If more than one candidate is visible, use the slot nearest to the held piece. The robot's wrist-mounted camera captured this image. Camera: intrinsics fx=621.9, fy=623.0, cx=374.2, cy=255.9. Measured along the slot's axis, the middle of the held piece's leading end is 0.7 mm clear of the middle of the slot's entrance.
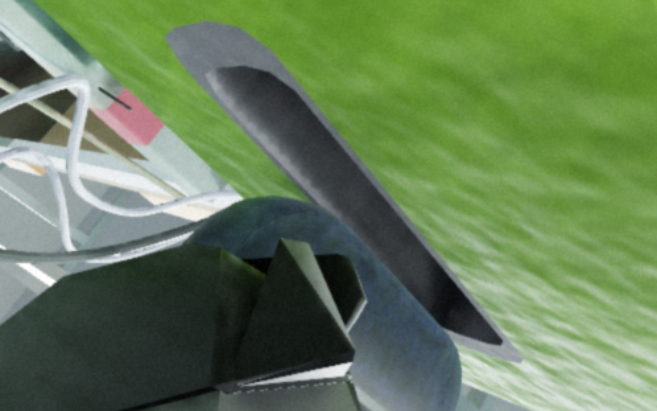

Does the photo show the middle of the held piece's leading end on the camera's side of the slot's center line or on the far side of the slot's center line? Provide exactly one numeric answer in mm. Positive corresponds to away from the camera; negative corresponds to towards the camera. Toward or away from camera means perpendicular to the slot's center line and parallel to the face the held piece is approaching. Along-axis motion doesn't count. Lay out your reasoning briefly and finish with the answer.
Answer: Leading end at [384, 275], slot at [377, 233]
Gap along the axis ≈ 0.7 mm
Pushed straight in, it lands at [387, 272]
Its miss has a component of 27.7 px away from the camera
Scale that way ≈ 2.23 px/mm
Offset = 27.7 / 2.23 = 12.4 mm
=> 12.4
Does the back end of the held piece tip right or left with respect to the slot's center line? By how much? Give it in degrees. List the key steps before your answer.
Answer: Leading end at [384, 275]
10 mm back along its center line: [348, 333]
If it were straight, that would be at [349, 334]
The difference has a component of 0.5 px left
At about 7.11 px/mm, that's 0.5 / 7.11 = 0.1 mm
Its back end leans asin(0.1 / 10) = 1° that way, so its leading end points right
=> left, 1°
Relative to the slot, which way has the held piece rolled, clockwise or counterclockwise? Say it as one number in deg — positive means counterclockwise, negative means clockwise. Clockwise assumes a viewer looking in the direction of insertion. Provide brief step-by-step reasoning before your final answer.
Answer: Across its leading end, its midline runs from [305, 191] to [445, 339]
Matched to the slot, that would run from [304, 191] to [445, 340]
So it's rolled about 1° clockwise
=> -1
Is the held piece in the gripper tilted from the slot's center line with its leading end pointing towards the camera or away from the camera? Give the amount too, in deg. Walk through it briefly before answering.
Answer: If it were straight, the held piece would be seen about 74° from end-on
It's seen about 74° from end-on
Its back end leans 74 - 74 = 0°
=> 0°
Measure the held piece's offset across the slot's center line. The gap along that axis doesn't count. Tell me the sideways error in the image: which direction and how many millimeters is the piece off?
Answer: Right, 3.9 mm
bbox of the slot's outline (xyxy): [192, 62, 512, 352]
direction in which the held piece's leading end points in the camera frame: [0.52, -0.81, 0.29]
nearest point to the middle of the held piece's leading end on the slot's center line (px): [374, 237]
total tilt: 0°
